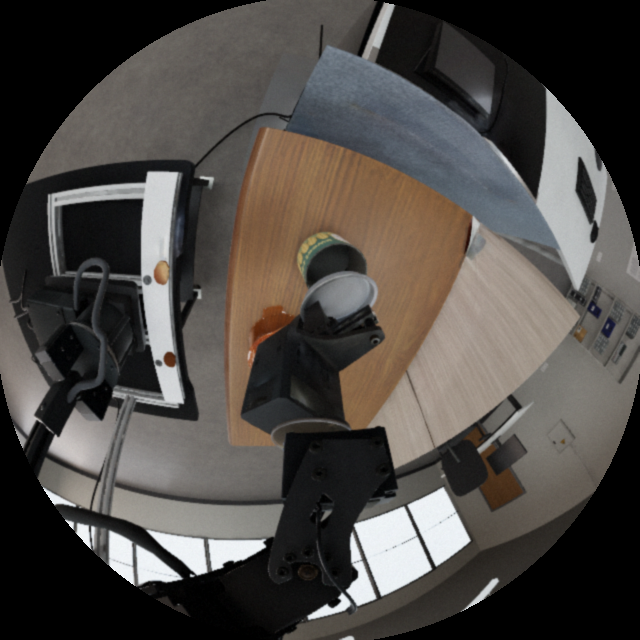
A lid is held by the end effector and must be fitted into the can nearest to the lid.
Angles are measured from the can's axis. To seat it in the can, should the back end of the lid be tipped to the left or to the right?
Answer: left
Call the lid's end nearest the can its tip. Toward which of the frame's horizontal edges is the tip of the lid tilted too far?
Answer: Toward the top edge
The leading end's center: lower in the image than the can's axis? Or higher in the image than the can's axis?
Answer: lower
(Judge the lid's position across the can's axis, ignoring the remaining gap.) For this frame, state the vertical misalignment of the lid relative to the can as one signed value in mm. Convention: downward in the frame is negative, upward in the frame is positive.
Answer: -4.0 mm
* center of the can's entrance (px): [337, 274]
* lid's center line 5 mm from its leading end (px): [339, 302]
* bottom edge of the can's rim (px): [336, 301]
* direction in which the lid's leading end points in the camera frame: [-0.28, -0.78, 0.55]
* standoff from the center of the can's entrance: 40.8 mm
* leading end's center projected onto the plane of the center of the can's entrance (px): [324, 278]
